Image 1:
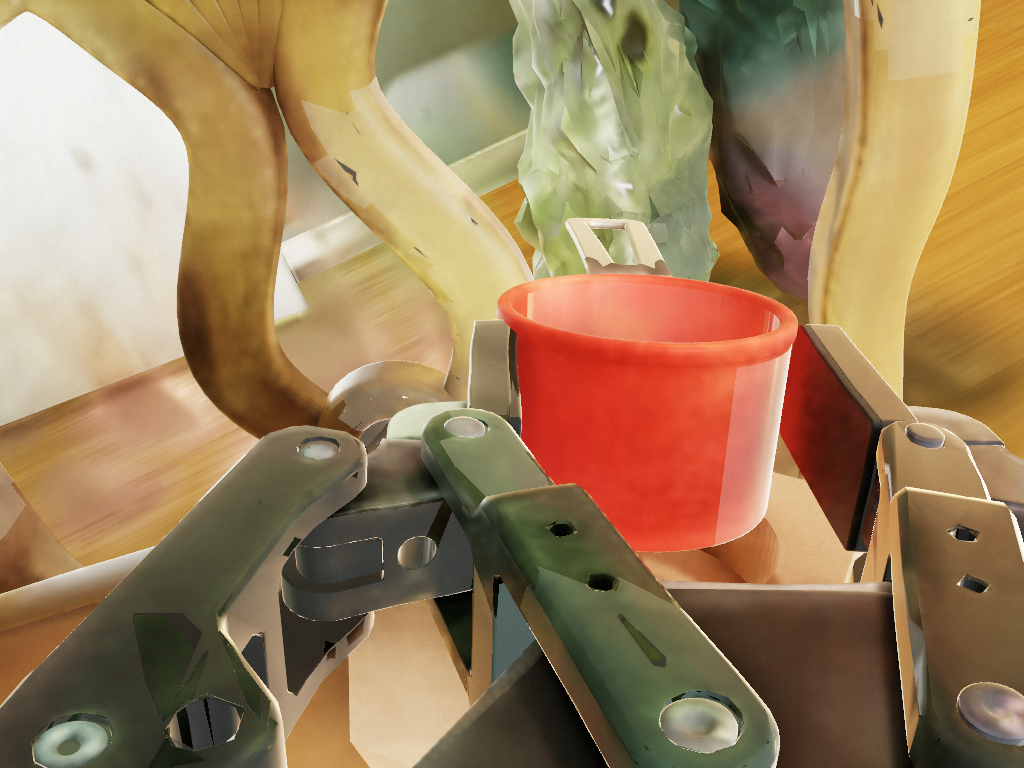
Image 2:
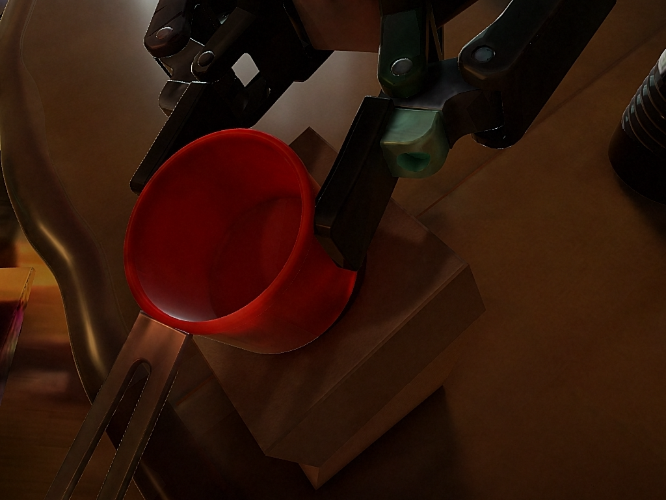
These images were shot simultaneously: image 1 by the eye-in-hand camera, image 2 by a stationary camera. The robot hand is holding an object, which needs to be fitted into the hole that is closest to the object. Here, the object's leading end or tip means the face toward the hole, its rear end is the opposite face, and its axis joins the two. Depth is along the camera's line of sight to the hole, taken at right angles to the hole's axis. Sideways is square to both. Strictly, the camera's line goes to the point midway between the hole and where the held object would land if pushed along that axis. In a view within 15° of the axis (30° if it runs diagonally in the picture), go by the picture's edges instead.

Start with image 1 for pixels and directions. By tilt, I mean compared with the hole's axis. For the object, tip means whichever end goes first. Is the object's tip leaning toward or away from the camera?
It's leaning toward the camera.
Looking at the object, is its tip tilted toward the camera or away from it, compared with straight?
toward
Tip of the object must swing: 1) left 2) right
1
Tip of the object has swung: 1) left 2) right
2
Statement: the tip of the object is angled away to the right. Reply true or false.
true
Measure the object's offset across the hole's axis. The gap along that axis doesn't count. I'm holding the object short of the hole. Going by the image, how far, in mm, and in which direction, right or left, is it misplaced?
2.4 mm, left
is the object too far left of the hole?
yes
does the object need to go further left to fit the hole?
no
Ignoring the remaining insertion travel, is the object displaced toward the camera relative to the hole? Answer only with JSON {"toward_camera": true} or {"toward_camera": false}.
{"toward_camera": false}
